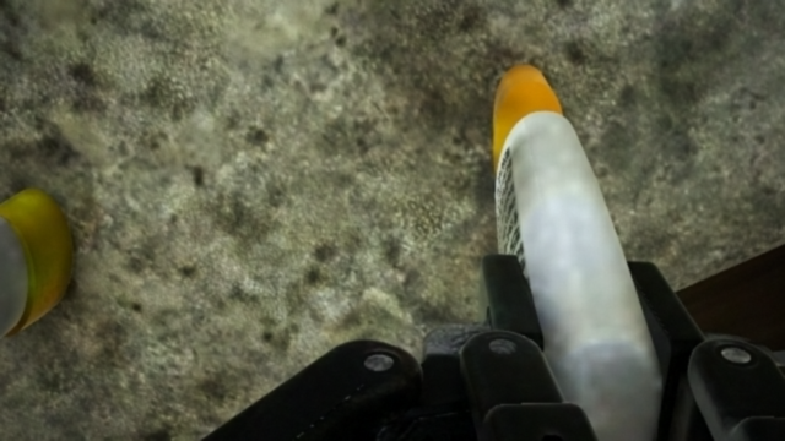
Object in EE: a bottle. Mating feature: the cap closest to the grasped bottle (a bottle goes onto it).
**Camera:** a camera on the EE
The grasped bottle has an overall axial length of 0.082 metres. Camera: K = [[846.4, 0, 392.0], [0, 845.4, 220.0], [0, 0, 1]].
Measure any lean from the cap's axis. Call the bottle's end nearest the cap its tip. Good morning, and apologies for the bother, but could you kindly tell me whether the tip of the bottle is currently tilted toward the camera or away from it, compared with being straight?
Toward
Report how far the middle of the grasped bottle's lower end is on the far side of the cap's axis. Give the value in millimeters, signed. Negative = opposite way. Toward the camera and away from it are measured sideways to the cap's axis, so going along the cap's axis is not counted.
-2
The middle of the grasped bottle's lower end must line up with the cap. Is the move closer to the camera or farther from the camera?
farther
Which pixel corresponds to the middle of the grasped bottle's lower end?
[537, 182]
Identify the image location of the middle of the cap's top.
[529, 148]
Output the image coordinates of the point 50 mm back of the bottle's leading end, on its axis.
[566, 311]
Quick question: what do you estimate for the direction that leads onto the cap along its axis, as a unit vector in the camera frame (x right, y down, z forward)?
[0.08, -0.35, 0.93]
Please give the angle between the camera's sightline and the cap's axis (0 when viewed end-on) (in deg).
16°
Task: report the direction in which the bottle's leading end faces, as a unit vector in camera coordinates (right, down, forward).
[0.03, -0.55, 0.84]
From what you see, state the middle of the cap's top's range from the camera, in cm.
24.6 cm
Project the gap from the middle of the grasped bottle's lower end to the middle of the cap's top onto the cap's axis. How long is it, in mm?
36 mm
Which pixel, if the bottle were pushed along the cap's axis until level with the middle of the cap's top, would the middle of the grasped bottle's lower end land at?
[527, 142]
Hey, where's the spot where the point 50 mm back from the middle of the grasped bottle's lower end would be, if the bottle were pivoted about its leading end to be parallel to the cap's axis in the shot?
[556, 263]
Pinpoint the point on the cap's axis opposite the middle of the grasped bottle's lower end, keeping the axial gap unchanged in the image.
[538, 188]
